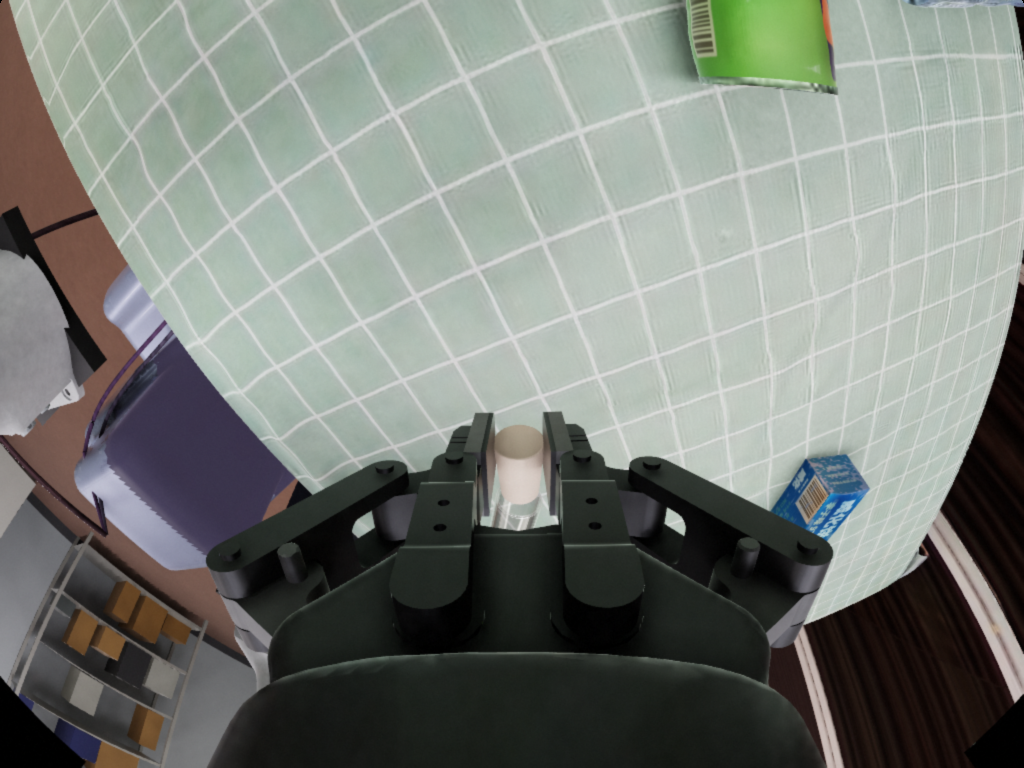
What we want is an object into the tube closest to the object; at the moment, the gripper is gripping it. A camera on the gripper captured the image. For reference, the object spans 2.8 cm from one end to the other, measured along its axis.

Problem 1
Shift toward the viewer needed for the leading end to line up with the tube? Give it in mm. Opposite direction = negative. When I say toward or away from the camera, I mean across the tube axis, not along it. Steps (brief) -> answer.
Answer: Leading end at (520, 490), tube at (519, 498)
Gap along the axis ≈ 3.0 mm
Pushed straight in, it lands at (519, 494)
Its miss has a component of 2.9 px away from the viewer
Scale that way ≈ 1.88 px/mm
Offset = 2.9 / 1.88 = 1.5 mm
=> +1.5

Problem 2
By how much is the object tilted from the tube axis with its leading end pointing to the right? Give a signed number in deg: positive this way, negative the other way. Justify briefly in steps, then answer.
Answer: Leading end at (520, 490)
20 mm back along its center line: (519, 456)
If it were straight, that would be at (528, 457)
The difference has a component of 9.4 px to the left
At about 2.67 px/mm, that's 9.4 / 2.67 = 3.5 mm
Its tail end leans asin(3.5 / 20) = 10° that way, so its leading end points to the right
=> +10

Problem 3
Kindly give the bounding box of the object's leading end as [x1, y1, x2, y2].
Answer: [501, 476, 539, 505]

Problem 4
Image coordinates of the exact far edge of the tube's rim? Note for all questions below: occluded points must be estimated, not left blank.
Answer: (523, 482)

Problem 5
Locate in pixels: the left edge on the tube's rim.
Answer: (498, 492)

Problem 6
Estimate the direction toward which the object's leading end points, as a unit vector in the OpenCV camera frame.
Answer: [0.03, 0.81, 0.59]

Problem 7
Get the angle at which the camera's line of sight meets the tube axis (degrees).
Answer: 39 deg

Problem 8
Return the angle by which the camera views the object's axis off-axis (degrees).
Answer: 40 deg

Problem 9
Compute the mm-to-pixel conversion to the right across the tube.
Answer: 2.4

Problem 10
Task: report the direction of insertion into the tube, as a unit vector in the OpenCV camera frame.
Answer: [-0.15, 0.79, 0.60]
